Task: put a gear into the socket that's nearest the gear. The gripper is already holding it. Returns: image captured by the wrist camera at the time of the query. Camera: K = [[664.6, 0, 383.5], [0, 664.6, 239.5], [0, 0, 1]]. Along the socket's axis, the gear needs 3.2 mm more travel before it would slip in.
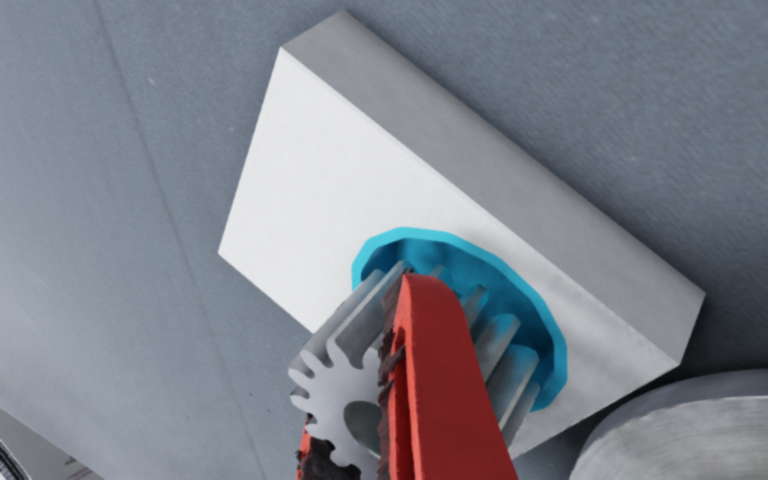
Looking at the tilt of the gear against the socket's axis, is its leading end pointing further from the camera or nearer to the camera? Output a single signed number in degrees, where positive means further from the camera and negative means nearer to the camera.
3
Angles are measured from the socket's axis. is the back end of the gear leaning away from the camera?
no
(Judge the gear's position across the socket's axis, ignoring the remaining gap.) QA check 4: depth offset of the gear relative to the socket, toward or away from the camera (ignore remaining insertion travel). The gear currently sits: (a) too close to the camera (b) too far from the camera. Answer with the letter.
b
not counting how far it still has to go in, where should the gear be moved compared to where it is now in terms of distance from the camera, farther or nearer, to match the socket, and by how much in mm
nearer, 2 mm
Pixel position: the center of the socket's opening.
[450, 327]
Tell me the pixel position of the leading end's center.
[443, 344]
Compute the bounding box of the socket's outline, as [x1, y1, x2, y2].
[361, 238, 554, 407]
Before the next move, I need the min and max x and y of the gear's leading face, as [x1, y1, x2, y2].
[358, 260, 540, 420]
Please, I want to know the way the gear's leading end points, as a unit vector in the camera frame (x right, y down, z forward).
[0.51, -0.53, 0.68]
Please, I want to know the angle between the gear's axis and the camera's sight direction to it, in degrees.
51
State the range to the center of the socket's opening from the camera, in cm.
14.0 cm
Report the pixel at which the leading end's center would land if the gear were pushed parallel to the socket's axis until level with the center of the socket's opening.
[450, 334]
